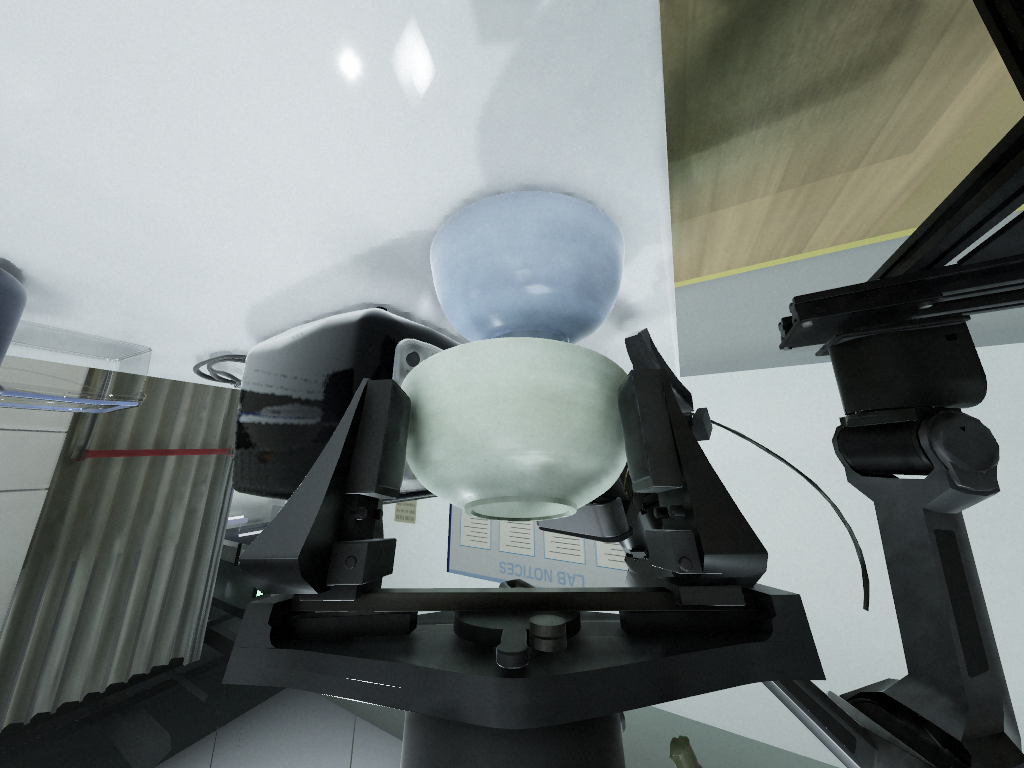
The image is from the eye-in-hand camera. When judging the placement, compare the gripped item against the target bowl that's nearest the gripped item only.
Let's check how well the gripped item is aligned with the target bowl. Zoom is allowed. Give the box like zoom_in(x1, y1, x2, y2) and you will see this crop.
zoom_in(250, 270, 650, 670)
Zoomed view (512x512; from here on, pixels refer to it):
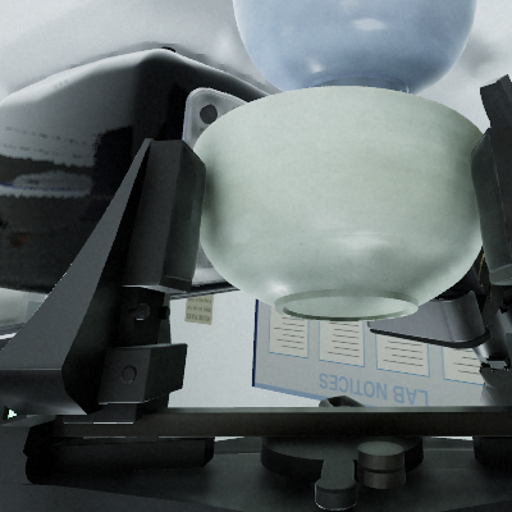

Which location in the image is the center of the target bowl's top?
(355, 97)

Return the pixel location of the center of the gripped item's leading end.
(341, 179)

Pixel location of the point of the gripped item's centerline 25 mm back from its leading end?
(342, 231)

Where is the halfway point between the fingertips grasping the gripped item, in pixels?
(334, 145)

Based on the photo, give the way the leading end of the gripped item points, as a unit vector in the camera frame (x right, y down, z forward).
[-0.01, -0.84, 0.54]

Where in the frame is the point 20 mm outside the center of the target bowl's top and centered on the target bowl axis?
(356, 134)

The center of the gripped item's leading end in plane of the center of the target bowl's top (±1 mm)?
No

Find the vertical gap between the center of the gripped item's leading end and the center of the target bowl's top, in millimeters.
44.9

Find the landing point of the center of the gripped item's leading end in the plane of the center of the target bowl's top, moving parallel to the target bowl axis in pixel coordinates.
(341, 87)

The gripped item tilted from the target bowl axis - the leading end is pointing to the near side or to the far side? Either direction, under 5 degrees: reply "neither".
Far side

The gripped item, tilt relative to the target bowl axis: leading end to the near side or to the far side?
Far side

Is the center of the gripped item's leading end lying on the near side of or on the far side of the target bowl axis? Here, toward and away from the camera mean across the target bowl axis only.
Near side
